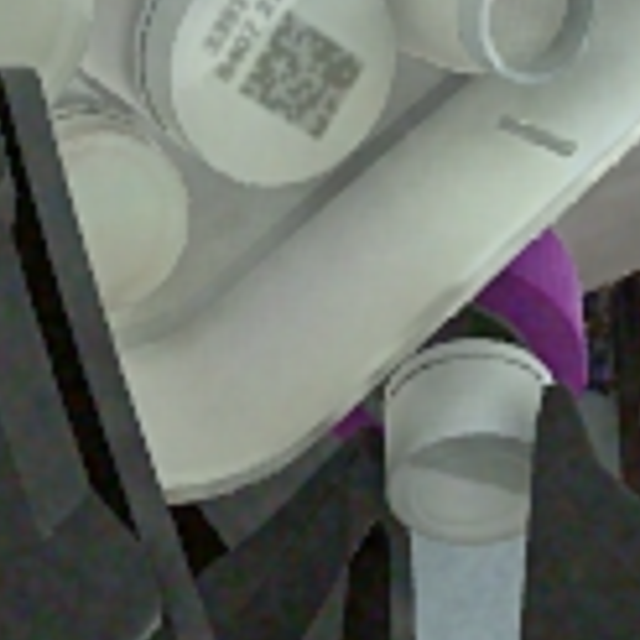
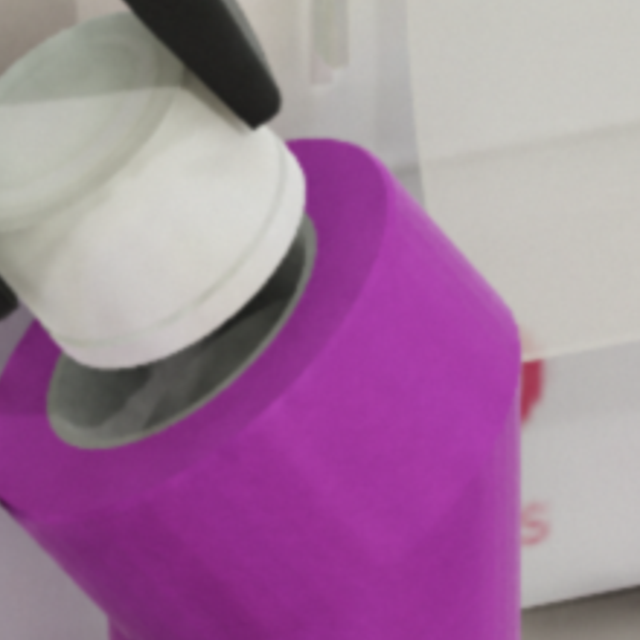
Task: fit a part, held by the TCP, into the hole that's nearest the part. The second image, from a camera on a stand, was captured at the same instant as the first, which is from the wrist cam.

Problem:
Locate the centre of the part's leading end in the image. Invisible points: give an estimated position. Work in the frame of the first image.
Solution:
(470, 402)
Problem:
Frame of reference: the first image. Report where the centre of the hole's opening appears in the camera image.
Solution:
(442, 374)
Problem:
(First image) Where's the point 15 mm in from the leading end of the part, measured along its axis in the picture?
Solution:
(475, 478)
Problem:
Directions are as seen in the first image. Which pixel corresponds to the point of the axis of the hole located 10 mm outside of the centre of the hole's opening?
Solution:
(439, 417)
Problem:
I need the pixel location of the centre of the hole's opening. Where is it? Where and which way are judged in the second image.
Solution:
(179, 322)
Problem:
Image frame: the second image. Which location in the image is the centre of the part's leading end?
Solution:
(176, 251)
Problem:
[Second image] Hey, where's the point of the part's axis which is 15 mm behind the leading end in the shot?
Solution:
(79, 140)
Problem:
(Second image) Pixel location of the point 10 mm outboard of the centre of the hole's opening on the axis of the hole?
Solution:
(110, 247)
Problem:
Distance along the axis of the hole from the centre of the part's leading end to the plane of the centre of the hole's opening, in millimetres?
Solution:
6.5 mm
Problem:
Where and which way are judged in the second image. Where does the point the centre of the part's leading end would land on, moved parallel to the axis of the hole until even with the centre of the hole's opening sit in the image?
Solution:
(221, 300)
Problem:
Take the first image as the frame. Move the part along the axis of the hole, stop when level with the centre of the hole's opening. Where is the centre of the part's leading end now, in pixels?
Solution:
(471, 375)
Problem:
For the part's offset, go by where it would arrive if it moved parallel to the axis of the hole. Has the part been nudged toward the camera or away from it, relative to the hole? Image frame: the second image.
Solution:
Toward it
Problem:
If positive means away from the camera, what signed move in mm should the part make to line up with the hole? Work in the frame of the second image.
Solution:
+2.2 mm
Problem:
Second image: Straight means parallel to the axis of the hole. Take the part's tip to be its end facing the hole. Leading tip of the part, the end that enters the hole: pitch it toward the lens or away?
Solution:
Toward the lens
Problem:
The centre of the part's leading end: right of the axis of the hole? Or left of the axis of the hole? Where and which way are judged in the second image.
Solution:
Right
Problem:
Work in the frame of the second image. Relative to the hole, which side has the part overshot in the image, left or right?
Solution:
Right
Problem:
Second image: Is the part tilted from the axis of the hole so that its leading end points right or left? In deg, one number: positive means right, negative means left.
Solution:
-1
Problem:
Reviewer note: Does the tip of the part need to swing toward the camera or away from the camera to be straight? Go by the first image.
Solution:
The tip needs to swing 5° away from the camera.
